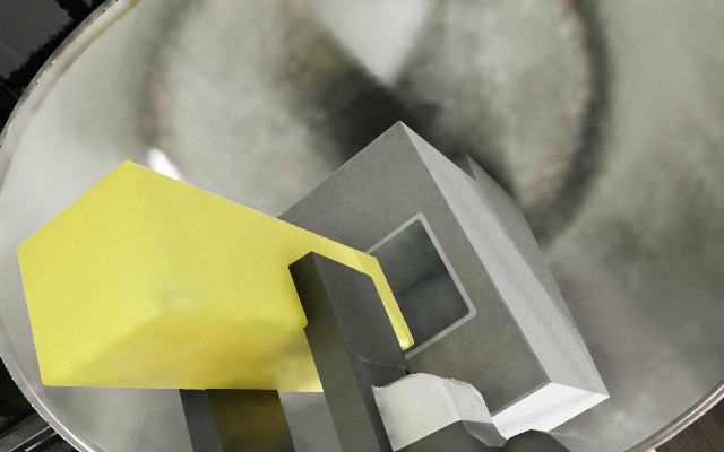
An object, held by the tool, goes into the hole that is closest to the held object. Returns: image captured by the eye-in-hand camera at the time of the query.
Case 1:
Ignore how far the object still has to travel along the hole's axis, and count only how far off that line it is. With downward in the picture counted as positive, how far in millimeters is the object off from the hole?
+10 mm

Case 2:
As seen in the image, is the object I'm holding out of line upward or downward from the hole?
downward

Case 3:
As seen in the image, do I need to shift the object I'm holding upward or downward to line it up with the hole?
upward

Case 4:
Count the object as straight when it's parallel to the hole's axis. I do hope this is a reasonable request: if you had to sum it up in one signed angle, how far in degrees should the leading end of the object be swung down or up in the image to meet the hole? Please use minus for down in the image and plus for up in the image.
-1.6°

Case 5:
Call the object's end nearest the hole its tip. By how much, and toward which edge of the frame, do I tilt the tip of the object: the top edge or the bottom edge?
1.6° toward the bottom edge

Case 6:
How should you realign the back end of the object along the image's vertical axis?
Tilt it up

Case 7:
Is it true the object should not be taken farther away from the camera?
Yes

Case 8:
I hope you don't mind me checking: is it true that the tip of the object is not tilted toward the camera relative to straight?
Yes

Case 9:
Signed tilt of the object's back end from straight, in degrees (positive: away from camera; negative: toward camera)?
-3.9°

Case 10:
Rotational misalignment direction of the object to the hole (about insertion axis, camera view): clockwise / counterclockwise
clockwise

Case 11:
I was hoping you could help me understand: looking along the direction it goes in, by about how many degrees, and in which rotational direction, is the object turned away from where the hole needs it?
2.9° clockwise

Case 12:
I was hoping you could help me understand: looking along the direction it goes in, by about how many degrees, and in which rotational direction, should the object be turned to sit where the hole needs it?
2.9° counterclockwise
